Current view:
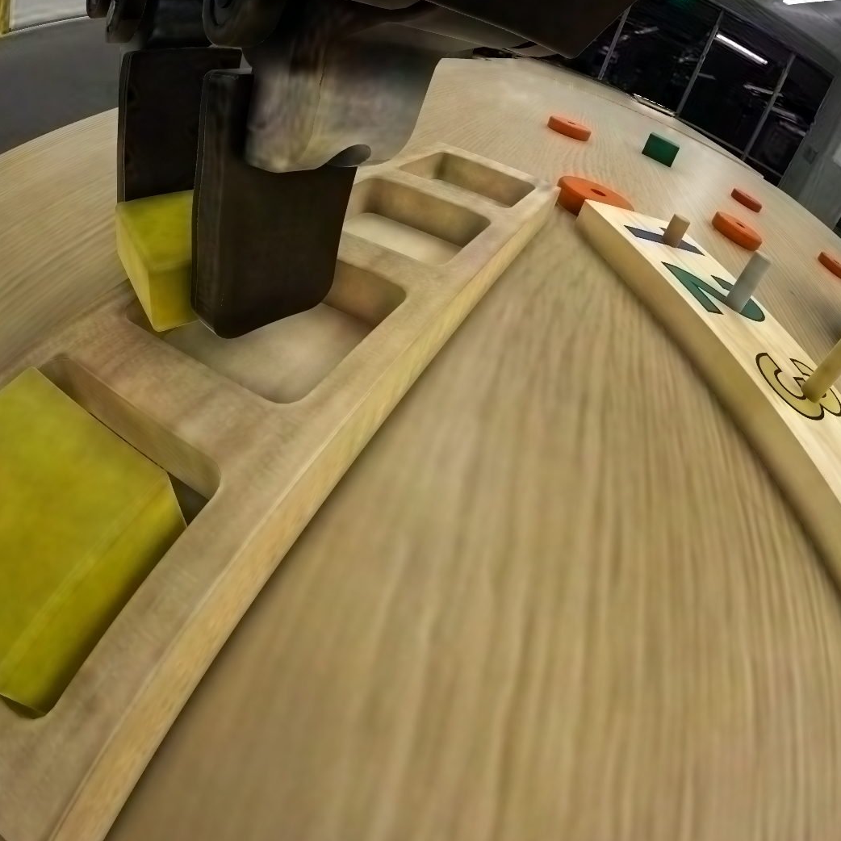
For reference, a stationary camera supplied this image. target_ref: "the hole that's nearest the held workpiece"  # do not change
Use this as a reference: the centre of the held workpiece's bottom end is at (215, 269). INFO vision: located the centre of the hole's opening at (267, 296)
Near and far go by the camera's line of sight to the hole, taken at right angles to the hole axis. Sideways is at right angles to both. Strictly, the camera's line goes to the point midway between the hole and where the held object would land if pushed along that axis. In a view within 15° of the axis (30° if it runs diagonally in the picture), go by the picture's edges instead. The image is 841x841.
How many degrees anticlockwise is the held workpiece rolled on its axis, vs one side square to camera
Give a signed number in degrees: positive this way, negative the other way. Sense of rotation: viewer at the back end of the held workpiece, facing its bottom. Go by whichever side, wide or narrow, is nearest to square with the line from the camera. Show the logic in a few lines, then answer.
Across its bottom, its midline runs from (132, 289) to (290, 254)
Square to the camera, that would run from (131, 275) to (298, 267)
So it's rolled about 20° anticlockwise
Answer: 20
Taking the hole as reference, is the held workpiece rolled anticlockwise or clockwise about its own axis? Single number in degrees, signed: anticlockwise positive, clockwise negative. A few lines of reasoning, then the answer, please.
Across its bottom, its midline runs from (132, 289) to (290, 254)
Matched to the hole, that would run from (148, 305) to (270, 243)
So it's rolled about 24° clockwise
Answer: -24
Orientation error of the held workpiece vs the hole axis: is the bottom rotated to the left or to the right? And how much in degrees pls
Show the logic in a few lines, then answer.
Bottom at (215, 269)
10 mm back along its center line: (216, 217)
If it were straight, that would be at (214, 219)
The difference has a component of 2.4 px to the right
At about 5.71 px/mm, that's 2.4 / 5.71 = 0.4 mm
Its back end leans asin(0.4 / 10) = 2° that way, so its bottom points to the left
Answer: Left, 2°
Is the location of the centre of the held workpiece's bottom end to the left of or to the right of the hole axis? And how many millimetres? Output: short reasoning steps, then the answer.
Bottom at (215, 269), hole at (267, 296)
Gap along the axis ≈ 1.9 mm
Pushed straight in, it lands at (215, 278)
Its miss has a component of 52.0 px to the left
Scale that way ≈ 5.48 px/mm
Offset = 52.0 / 5.48 = 9.5 mm
Answer: Left, 9.5 mm
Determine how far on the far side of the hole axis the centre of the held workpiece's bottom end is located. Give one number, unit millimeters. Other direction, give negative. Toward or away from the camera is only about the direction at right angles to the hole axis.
7.1
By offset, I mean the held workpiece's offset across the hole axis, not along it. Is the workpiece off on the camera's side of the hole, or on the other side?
the other side
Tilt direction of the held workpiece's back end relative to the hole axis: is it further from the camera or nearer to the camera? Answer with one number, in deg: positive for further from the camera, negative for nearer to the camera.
4
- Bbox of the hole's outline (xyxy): [114, 227, 415, 411]
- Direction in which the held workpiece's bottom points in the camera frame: [-0.29, 0.71, 0.65]
